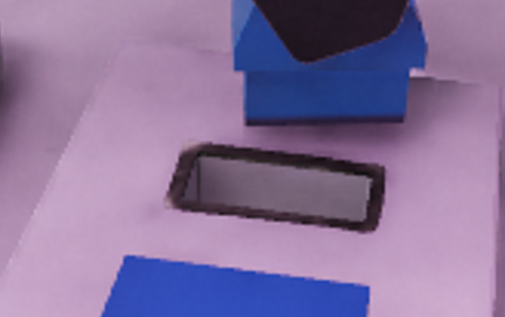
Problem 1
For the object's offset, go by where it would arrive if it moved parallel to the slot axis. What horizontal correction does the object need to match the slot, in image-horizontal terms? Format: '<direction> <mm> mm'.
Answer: left 5 mm
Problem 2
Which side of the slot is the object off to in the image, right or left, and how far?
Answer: Right, 5 mm
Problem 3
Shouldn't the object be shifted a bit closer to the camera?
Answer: Yes
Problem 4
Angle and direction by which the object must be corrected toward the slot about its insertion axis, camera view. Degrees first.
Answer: 14° clockwise
